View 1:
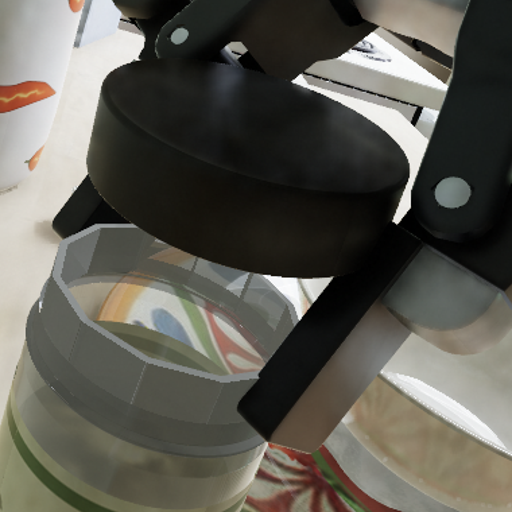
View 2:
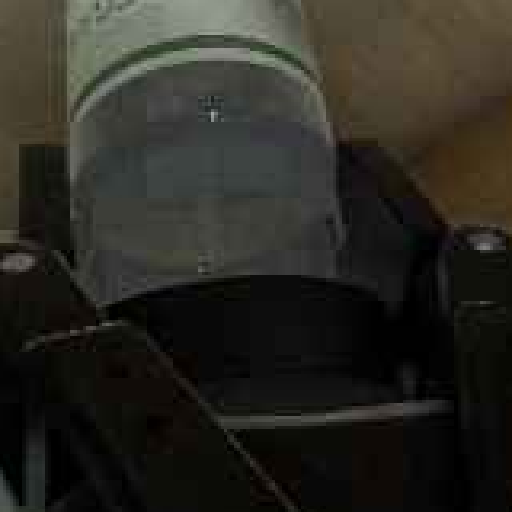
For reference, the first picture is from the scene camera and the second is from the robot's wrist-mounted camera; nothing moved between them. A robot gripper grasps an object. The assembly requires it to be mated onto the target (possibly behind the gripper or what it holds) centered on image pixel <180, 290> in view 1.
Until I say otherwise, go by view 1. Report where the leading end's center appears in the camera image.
(233, 189)
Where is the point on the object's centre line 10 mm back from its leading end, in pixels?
(250, 135)
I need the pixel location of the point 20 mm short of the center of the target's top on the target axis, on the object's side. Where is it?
(219, 187)
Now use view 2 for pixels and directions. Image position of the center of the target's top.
(215, 264)
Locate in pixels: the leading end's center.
(225, 347)
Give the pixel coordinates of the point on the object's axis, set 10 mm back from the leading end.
(231, 410)
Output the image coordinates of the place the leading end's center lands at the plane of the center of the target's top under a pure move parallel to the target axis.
(211, 245)
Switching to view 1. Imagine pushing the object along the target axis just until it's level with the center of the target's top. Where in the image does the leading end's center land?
(198, 281)
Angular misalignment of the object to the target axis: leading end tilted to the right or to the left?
Right
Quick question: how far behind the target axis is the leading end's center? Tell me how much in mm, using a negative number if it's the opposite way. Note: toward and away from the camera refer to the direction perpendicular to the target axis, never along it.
5.6
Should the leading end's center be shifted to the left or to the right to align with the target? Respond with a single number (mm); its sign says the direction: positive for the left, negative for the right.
2.3
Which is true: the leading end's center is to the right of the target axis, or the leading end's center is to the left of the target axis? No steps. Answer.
Right
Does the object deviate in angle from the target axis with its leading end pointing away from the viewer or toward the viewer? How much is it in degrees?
4° away
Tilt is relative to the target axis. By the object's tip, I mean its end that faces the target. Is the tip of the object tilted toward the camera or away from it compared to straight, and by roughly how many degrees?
Away from the camera, 4°
